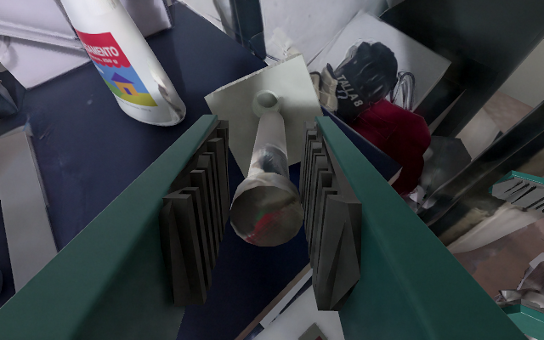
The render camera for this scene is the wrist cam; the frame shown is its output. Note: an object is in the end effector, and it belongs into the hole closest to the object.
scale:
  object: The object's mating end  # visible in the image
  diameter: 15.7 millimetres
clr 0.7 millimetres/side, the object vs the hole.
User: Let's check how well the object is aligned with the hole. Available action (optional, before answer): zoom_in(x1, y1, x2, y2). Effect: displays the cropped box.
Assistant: zoom_in(220, 60, 320, 160)
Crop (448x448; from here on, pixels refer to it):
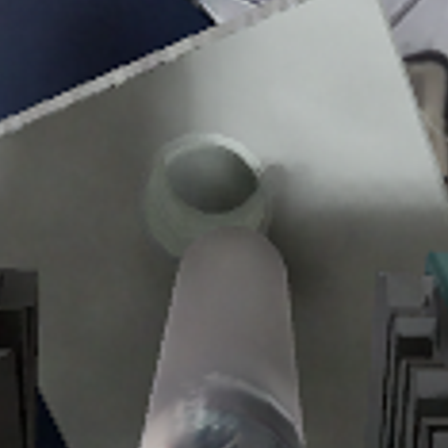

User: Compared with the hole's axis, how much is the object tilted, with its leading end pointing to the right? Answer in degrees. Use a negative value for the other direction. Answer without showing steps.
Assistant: -1

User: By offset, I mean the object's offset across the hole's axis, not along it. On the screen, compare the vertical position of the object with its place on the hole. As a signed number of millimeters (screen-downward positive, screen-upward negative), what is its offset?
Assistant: +11 mm

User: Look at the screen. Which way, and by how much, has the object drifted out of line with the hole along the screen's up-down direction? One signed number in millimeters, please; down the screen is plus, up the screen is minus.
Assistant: +11 mm

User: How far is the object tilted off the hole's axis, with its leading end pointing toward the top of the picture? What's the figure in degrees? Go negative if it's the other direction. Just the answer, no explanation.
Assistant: 1

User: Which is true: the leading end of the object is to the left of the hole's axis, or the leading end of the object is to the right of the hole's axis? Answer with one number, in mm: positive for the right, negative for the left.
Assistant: 4

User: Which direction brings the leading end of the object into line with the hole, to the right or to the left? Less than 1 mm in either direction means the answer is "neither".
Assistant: left

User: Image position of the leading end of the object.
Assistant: (232, 279)

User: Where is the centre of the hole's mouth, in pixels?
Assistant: (203, 204)

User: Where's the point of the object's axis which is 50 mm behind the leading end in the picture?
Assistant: (225, 402)

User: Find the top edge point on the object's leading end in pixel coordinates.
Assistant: (232, 224)

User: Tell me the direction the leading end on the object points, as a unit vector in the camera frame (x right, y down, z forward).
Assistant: [0.01, -0.43, 0.90]

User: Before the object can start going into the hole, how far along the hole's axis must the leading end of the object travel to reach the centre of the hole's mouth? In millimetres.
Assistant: Can't tell exactly when looking along the axis: about 0 to 10 mm. A look from the side would help.

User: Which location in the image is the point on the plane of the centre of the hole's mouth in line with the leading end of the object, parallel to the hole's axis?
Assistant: (232, 276)

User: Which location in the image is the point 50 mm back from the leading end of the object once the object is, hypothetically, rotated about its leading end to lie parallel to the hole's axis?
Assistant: (221, 391)
